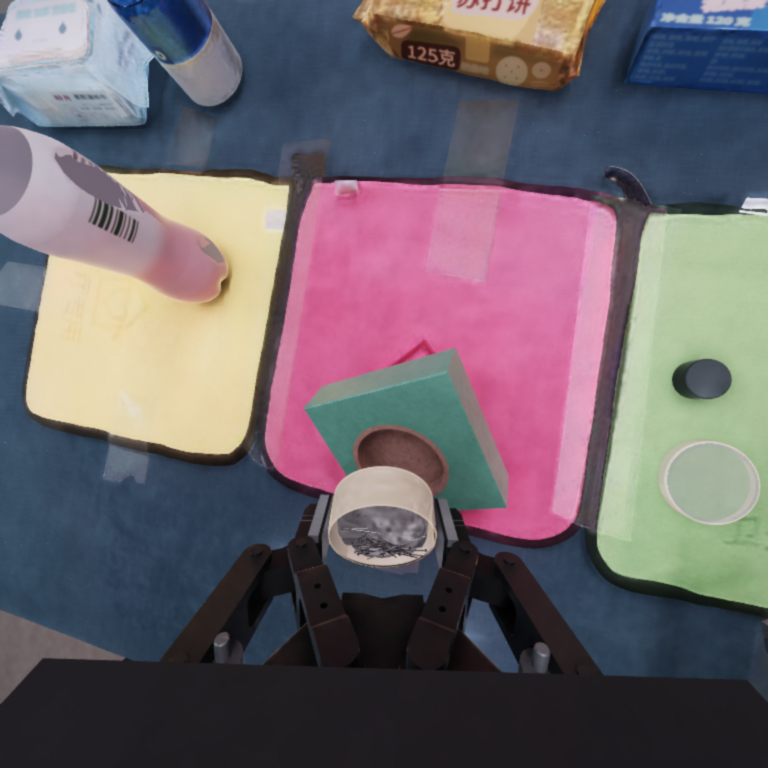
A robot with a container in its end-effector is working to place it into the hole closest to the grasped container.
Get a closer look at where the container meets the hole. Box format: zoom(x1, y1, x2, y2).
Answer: zoom(310, 380, 530, 600)
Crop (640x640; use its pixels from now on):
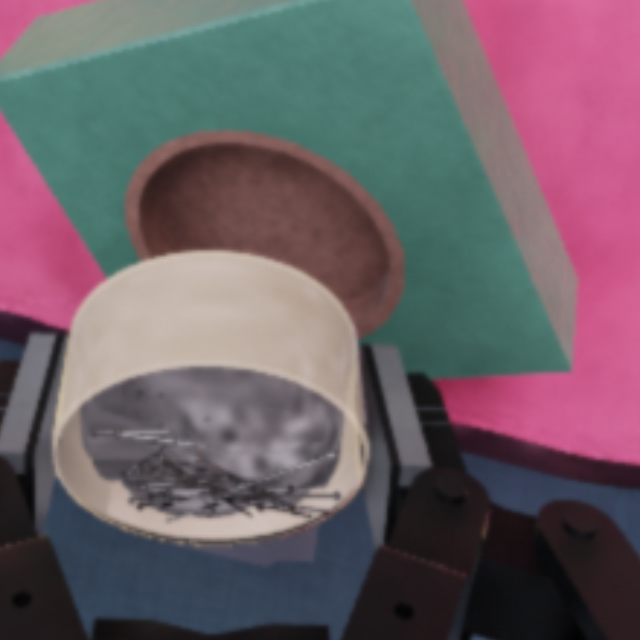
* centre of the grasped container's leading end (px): (212, 349)
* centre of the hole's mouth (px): (259, 246)
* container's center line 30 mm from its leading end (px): (209, 489)
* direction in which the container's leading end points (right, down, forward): [0.02, -0.57, 0.82]
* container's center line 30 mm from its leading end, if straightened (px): (159, 478)
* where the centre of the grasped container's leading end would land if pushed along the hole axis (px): (260, 234)
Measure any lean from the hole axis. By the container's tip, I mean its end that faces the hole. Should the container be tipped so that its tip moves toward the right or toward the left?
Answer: Its tip should move toward the right.
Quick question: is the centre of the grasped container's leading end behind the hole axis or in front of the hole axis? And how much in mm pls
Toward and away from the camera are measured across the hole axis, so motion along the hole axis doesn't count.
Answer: in front, 4 mm
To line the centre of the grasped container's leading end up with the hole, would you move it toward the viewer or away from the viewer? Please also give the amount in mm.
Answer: away, 4 mm
